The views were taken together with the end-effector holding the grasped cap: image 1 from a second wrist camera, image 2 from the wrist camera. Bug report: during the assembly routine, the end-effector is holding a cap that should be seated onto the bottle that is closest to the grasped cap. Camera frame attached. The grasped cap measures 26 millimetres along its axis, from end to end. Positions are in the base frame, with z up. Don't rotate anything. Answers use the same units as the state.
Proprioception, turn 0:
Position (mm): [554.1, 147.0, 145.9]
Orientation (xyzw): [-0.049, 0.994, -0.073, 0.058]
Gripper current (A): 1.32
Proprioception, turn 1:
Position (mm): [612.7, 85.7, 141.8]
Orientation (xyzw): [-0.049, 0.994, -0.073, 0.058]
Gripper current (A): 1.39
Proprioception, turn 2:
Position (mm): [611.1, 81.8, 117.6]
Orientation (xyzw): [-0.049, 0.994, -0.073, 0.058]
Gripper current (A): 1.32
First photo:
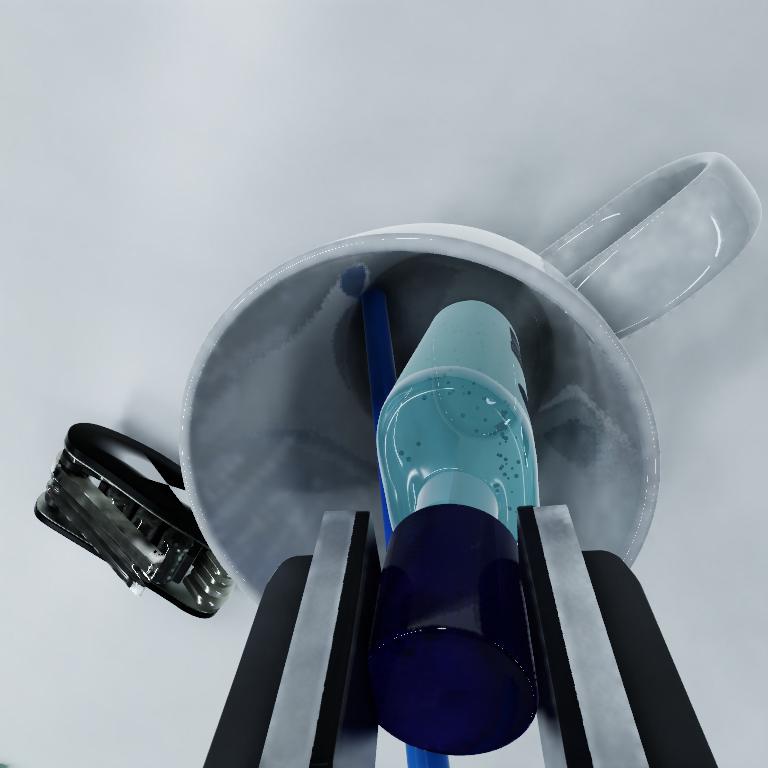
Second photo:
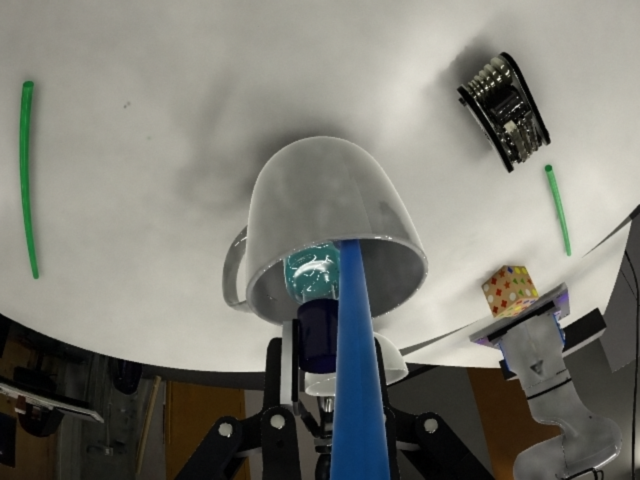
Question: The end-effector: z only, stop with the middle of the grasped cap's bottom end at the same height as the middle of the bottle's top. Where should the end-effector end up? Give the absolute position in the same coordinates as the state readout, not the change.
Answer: [611.1, 81.8, 105.0]
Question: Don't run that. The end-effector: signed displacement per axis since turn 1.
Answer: [-1.6, -3.9, -24.2]
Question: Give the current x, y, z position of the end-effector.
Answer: [611.1, 81.8, 117.6]
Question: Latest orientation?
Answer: [-0.049, 0.994, -0.073, 0.058]
